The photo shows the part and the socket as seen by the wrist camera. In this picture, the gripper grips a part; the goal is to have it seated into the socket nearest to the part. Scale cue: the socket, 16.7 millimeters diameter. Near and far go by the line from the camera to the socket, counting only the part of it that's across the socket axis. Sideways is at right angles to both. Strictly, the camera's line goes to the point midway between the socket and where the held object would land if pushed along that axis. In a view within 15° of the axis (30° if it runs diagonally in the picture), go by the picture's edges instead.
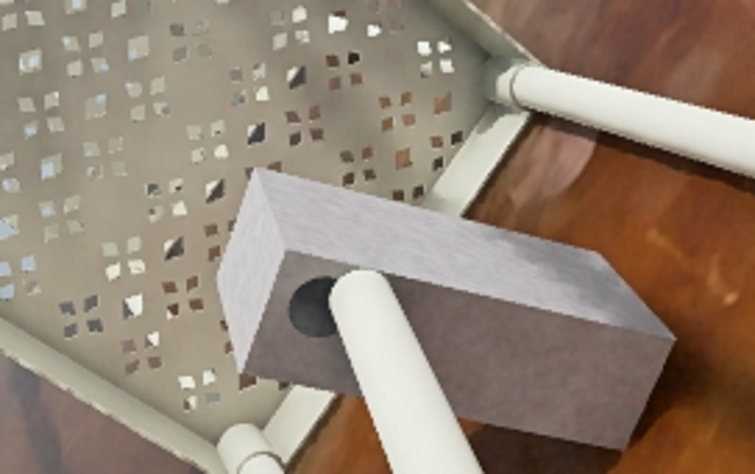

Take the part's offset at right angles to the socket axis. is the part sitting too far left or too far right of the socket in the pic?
too far right
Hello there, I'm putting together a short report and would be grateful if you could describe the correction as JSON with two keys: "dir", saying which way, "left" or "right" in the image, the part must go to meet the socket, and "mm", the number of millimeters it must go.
{"dir": "left", "mm": 9.7}
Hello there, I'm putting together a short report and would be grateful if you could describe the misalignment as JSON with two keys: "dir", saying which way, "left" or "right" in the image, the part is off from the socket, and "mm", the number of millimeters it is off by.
{"dir": "right", "mm": 9.7}
